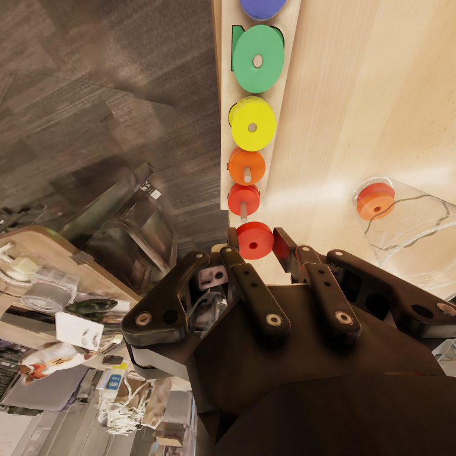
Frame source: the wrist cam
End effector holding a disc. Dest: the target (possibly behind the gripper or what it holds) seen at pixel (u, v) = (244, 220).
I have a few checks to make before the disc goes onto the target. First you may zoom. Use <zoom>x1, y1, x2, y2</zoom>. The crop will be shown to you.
<zoom>210, 170, 310, 270</zoom>
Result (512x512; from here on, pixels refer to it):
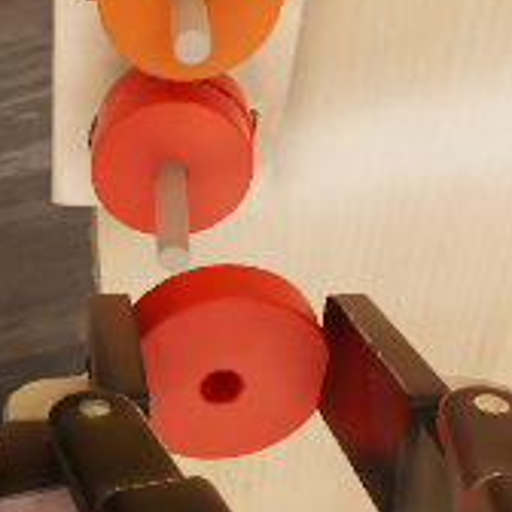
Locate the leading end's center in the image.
(215, 347)
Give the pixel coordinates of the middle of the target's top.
(174, 260)
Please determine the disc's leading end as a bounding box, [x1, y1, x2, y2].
[112, 262, 318, 422]
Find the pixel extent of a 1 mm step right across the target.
5.0
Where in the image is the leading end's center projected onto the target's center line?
(179, 353)
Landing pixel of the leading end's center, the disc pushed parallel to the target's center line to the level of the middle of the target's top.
(205, 254)
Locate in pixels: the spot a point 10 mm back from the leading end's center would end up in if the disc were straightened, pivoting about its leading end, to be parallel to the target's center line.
(219, 387)
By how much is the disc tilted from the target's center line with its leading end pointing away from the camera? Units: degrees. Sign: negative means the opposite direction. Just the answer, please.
+4.3
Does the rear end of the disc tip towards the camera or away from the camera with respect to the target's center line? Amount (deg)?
4.3° towards
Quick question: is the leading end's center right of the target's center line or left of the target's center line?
Right
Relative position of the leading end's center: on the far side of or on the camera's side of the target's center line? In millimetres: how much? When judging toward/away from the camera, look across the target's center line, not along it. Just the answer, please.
0.9 mm to the camera's side
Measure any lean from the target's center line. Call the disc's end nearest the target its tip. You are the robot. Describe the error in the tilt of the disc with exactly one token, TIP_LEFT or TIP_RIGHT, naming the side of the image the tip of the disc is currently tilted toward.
TIP_LEFT
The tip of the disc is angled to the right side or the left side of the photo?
It is angled to the left side.
